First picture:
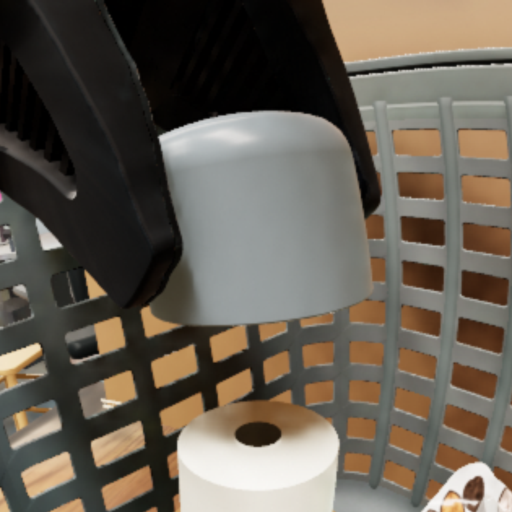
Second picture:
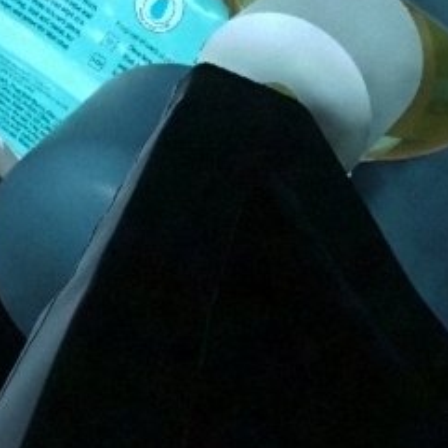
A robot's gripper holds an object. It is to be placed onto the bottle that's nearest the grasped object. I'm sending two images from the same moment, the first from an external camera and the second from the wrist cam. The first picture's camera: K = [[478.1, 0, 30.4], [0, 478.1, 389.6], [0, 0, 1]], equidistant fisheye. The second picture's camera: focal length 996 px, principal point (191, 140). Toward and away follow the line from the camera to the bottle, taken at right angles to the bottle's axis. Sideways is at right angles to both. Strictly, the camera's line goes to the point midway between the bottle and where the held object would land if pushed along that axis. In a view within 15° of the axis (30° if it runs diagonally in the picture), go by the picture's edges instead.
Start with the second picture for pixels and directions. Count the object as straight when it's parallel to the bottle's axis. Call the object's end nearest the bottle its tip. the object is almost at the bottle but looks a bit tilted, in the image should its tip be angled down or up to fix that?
its tip should be angled down.
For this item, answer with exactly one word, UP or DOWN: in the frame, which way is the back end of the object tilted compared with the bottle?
DOWN
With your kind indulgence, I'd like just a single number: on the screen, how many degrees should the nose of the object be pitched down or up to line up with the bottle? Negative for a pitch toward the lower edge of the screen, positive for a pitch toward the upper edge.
-4°
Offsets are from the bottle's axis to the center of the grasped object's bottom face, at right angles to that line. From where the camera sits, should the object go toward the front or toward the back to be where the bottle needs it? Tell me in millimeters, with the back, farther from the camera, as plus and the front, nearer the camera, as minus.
-1.7 mm
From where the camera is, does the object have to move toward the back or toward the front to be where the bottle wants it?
front
